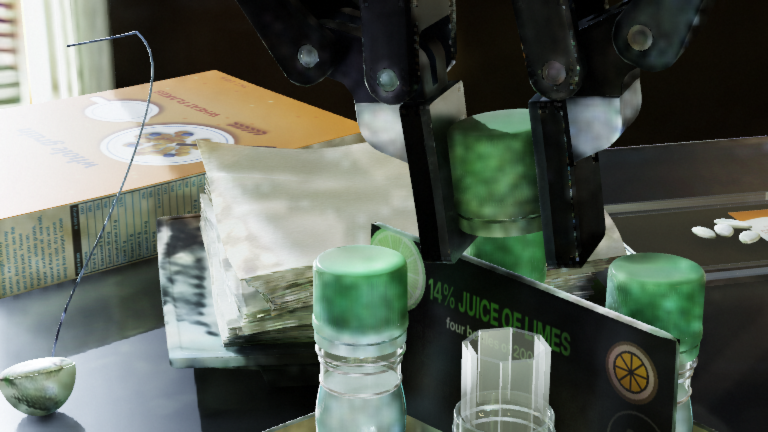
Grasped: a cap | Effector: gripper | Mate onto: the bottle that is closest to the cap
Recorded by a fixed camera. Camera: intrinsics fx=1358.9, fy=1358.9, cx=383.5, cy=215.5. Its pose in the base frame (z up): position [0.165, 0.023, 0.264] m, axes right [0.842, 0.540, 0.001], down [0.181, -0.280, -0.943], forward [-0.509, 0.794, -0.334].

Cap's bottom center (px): [513, 219]
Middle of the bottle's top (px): [506, 345]
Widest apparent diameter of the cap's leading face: 110 px
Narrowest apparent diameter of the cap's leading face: 34 px
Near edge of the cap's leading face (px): [512, 237]
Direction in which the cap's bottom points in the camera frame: [0.14, 0.95, 0.29]
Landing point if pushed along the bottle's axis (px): [508, 345]
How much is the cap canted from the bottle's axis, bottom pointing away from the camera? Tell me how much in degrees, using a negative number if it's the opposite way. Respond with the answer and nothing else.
-1
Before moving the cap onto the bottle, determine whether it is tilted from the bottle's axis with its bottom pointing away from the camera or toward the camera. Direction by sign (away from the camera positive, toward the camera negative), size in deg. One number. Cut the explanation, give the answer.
-1
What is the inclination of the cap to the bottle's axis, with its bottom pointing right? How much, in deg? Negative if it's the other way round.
8
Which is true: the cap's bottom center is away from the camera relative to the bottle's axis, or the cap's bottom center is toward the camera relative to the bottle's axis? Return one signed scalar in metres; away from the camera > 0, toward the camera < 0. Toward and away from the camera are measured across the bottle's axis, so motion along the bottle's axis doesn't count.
-0.0001
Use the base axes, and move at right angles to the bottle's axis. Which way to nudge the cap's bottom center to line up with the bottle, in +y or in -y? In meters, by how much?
0.0002 m -y
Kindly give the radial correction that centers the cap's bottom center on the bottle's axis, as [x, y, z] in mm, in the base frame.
[-0.5, -0.2, 0.0]
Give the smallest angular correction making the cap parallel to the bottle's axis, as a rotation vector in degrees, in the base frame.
[-2, 8, 0]
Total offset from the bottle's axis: 0.0006 m
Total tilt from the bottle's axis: 8°
